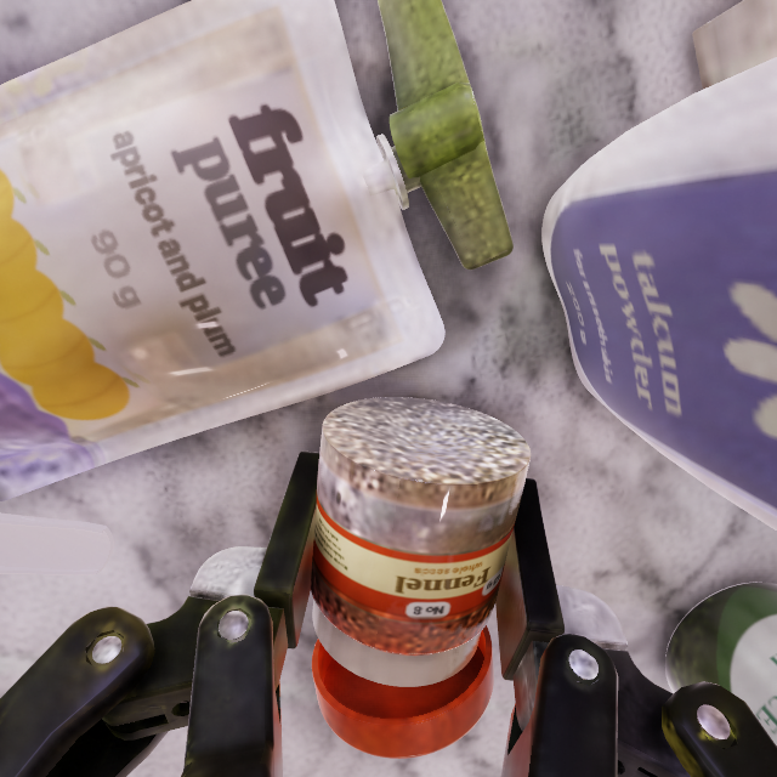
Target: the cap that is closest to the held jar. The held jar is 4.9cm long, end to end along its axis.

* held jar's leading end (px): (396, 613)
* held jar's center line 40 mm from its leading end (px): (419, 466)
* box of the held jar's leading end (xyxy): [312, 560, 479, 687]
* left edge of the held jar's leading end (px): (312, 611)
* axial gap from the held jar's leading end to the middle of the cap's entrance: 8 mm
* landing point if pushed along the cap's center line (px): (400, 642)
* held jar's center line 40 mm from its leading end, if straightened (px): (375, 461)
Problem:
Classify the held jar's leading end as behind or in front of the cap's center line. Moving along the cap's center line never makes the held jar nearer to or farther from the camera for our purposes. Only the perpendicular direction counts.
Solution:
behind
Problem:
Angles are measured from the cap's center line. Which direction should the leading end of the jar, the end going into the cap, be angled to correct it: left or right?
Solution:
right
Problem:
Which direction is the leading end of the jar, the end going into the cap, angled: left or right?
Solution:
left
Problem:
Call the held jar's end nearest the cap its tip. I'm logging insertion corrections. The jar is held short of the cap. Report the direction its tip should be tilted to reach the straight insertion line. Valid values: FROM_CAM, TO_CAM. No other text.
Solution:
TO_CAM
